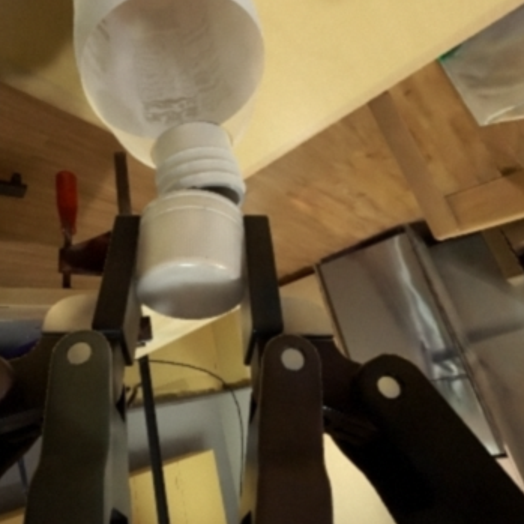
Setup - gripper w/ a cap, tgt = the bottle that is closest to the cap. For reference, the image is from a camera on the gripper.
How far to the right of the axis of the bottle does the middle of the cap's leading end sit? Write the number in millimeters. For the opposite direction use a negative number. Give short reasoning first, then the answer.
Leading end at (193, 228), bottle at (204, 206)
Gap along the axis ≈ 5.4 mm
Pushed straight on, it lands at (189, 213)
Its miss has a component of 15.9 px left
Scale that way ≈ 3.28 px/mm
Offset = 15.9 / 3.28 = 4.8 mm
Final answer: -4.8

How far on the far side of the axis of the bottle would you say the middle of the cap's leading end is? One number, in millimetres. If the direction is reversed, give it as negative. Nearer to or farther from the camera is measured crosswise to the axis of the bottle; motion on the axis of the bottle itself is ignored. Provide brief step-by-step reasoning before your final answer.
Leading end at (193, 228), bottle at (204, 206)
Gap along the axis ≈ 5.4 mm
Pushed straight on, it lands at (189, 213)
Its miss has a component of 3.8 px to the far side
Scale that way ≈ 1.57 px/mm
Offset = 3.8 / 1.57 = 2.4 mm
Final answer: 2.4

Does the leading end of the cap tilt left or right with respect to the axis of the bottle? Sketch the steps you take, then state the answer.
Leading end at (193, 228)
20 mm back along its center line: (191, 284)
If it were straight, that would be at (205, 291)
The difference has a component of 12.1 px left
At about 3.63 px/mm, that's 12.1 / 3.63 = 3.3 mm
Its back end leans asin(3.3 / 20) = 9° that way, so its leading end points right
Final answer: Right

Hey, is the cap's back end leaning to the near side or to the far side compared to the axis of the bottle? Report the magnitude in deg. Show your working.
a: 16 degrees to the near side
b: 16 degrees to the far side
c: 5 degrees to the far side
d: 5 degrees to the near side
If it were straight, the cap would be seen about 64° from end-on
It's seen about 48° from end-on
Its back end leans 64 - 48 = 16° to the near side, so its leading end points to the far side
Final answer: a
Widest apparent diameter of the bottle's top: 83 px
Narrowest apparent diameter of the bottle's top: 40 px
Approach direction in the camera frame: [-0.20, -0.90, 0.39]
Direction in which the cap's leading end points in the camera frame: [0.00, -0.77, 0.64]
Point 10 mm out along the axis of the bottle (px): (211, 235)
